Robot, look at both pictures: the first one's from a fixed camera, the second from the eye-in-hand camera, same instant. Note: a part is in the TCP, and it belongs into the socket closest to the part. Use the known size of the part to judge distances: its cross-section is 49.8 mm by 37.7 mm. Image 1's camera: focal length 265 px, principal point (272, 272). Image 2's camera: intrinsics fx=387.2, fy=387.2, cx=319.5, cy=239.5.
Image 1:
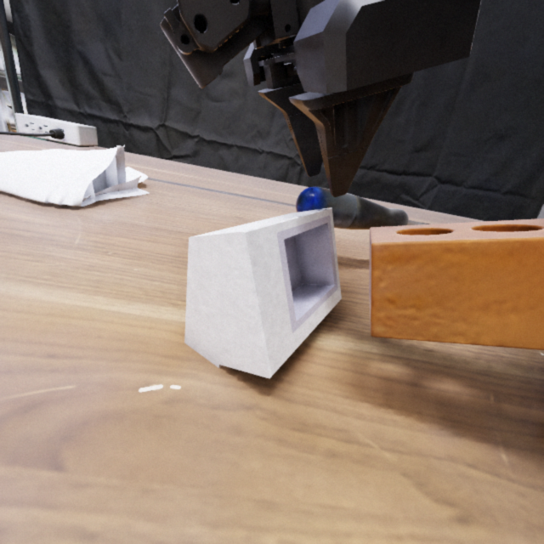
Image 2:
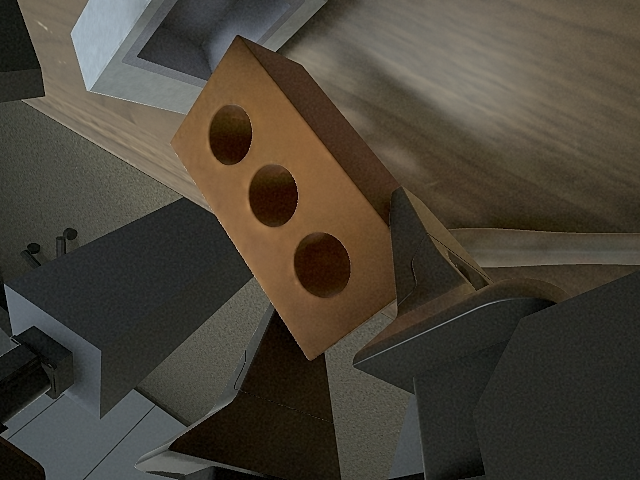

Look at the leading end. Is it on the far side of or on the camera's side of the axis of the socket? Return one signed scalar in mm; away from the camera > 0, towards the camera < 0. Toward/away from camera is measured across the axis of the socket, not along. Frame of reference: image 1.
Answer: -3.2
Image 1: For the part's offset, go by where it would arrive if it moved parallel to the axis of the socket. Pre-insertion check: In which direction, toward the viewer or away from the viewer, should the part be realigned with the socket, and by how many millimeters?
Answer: Away from the viewer, 3.2 mm
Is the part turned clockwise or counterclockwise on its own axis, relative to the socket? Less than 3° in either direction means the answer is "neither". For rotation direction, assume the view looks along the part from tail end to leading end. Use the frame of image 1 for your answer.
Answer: neither
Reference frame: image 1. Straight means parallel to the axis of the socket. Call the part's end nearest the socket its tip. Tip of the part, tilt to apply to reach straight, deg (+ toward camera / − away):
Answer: -15°
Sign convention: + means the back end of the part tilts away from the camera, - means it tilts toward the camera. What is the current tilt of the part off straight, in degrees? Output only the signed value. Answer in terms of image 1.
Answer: +15
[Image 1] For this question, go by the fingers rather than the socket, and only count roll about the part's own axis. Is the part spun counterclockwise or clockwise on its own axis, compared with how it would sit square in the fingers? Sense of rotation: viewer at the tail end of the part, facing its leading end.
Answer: Clockwise
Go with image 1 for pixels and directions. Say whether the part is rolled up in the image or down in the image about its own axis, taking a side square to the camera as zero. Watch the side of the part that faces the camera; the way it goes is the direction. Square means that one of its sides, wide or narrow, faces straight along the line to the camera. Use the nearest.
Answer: Down
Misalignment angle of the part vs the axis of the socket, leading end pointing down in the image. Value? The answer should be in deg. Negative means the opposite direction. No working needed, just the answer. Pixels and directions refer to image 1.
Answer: 0
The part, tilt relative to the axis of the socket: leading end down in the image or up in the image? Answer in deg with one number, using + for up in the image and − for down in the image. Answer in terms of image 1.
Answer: 0
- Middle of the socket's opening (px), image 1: (313, 266)
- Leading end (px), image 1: (370, 274)
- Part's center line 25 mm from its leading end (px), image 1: (431, 274)
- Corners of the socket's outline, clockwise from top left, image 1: (283, 239), (327, 222), (334, 285), (296, 321)
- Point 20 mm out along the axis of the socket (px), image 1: (350, 266)
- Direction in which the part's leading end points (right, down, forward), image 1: [-0.94, 0.00, 0.33]
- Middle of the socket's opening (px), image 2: (214, 31)
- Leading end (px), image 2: (236, 102)
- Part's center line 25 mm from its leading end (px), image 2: (270, 148)
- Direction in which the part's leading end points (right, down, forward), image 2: [-0.56, -0.79, 0.25]
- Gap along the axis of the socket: 30.0 mm
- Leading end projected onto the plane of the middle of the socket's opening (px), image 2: (214, 40)
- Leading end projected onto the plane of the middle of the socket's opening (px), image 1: (311, 273)
